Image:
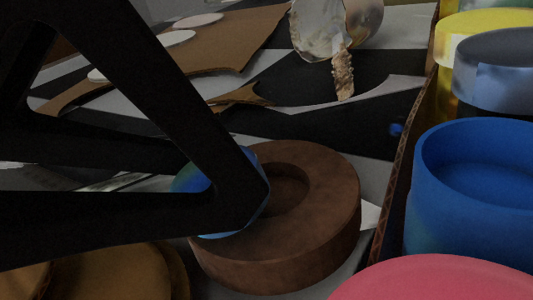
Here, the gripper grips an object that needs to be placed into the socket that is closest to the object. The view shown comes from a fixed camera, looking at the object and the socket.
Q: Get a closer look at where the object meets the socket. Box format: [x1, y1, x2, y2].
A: [60, 50, 310, 300]
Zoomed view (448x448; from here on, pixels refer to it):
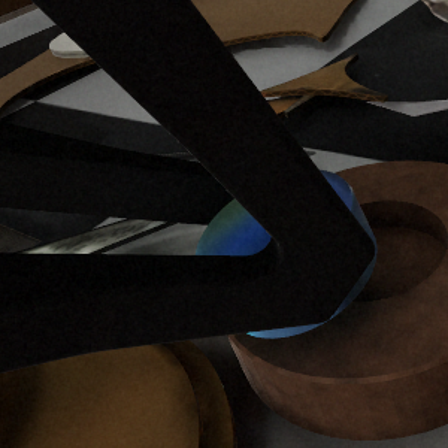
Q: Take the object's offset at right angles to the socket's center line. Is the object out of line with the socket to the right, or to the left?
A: left
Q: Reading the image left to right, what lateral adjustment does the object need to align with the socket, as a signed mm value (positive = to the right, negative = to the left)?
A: +13.7 mm
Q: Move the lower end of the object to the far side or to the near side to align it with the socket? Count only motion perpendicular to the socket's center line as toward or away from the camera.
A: Far side
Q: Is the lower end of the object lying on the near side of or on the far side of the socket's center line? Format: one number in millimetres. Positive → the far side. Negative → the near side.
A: -6.8
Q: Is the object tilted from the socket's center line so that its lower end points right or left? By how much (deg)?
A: Right, 9°
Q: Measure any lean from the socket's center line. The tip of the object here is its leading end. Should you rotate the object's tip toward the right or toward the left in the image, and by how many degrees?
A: Toward the left, 9°
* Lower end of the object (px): (301, 271)
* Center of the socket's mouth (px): (372, 246)
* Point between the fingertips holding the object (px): (322, 235)
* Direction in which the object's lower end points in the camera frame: [0.34, 0.76, 0.56]
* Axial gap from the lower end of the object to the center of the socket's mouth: 4.6 mm
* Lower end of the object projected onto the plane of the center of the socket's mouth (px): (307, 290)
